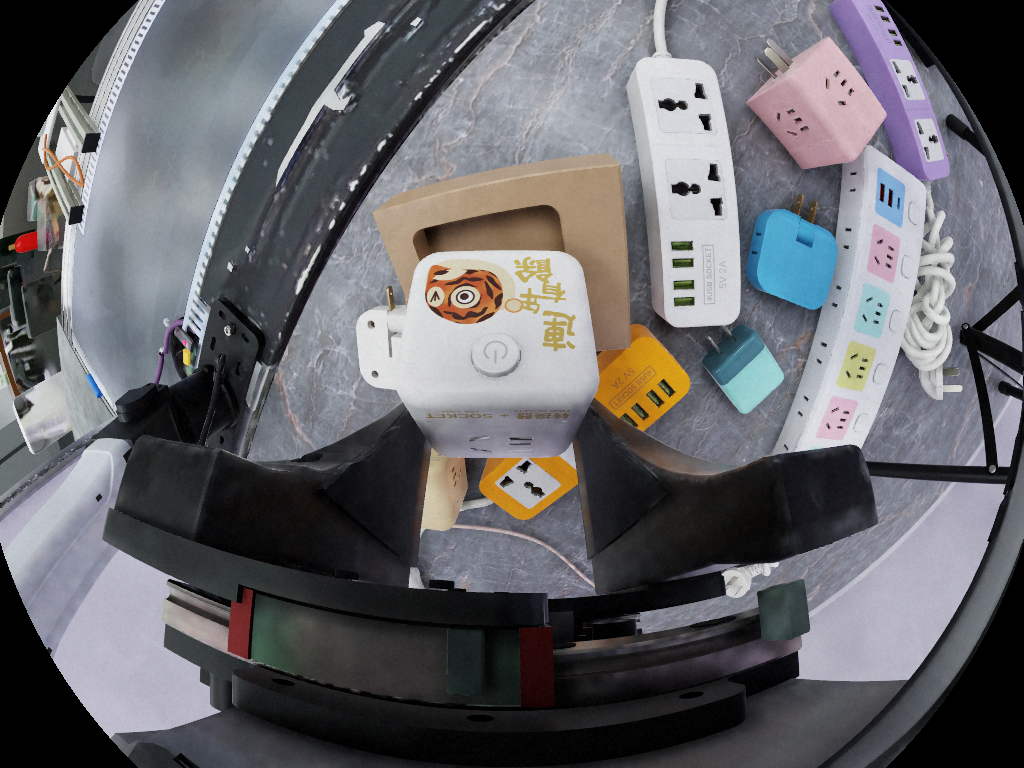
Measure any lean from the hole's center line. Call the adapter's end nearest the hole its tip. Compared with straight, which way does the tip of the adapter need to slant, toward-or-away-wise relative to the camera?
Away from the camera
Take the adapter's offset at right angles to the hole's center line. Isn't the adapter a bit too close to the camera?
Yes
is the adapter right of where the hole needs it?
yes
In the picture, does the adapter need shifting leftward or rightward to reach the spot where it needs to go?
It needs shifting leftward.
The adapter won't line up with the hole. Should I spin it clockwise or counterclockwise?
Spin it 13° counterclockwise.
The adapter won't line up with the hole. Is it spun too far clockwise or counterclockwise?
It's spun 13° too far clockwise.
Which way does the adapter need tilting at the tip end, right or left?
Right
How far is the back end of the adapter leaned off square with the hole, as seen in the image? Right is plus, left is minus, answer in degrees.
9°
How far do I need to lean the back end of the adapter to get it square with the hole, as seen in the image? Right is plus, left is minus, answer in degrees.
-9°
